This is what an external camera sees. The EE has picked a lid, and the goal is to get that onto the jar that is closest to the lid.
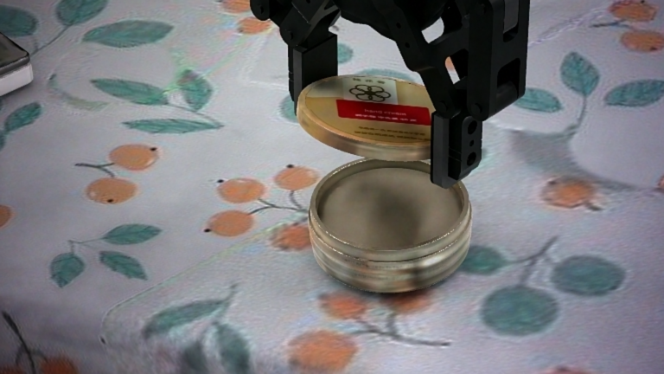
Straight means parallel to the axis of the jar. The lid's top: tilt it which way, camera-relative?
Toward the camera.

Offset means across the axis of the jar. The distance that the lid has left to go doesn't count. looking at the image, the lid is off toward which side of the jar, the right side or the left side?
the left side

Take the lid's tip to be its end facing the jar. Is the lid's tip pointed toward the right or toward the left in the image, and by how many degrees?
Toward the left, 9°

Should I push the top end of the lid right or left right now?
Left

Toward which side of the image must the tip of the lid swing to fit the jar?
Right
